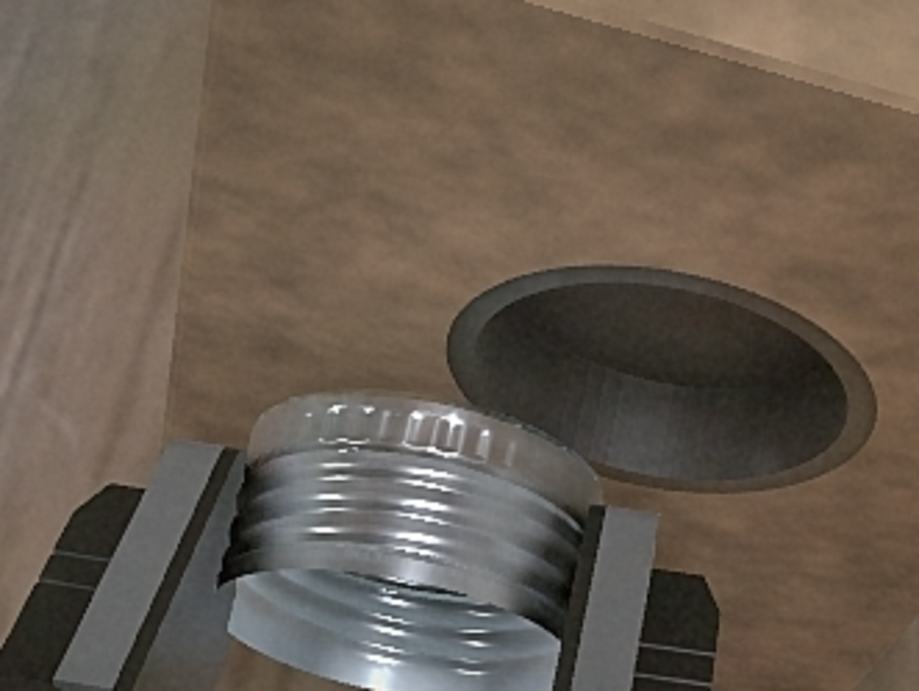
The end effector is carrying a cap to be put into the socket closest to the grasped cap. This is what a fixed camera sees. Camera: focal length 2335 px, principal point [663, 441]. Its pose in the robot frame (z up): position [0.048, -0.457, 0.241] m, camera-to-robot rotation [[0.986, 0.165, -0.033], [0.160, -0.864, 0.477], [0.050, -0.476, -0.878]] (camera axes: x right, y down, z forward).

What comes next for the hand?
Tilt the cap's back end 5° to the near side, pivoting on its leading end. Move the cap 20 mm right and 12 mm to the near side. Then guide it straight in.

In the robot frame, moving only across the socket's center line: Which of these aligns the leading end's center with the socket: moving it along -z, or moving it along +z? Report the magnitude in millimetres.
10 mm +z

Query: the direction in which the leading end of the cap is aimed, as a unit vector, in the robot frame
[-0.02, 1.00, 0.08]

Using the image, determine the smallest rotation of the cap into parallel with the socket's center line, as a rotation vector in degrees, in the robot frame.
[-5, 0, -1]

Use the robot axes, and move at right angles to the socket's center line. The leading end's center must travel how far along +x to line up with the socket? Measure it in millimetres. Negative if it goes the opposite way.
21

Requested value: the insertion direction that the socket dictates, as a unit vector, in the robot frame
[0.00, 1.00, 0.00]
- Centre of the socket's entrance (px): [660, 388]
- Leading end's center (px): [429, 464]
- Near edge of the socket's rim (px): [689, 290]
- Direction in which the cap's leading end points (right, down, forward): [0.14, -0.90, 0.40]
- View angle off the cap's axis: 68°
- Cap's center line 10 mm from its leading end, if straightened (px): [407, 553]
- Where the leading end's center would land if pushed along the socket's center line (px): [444, 400]
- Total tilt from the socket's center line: 5°
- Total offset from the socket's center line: 24 mm
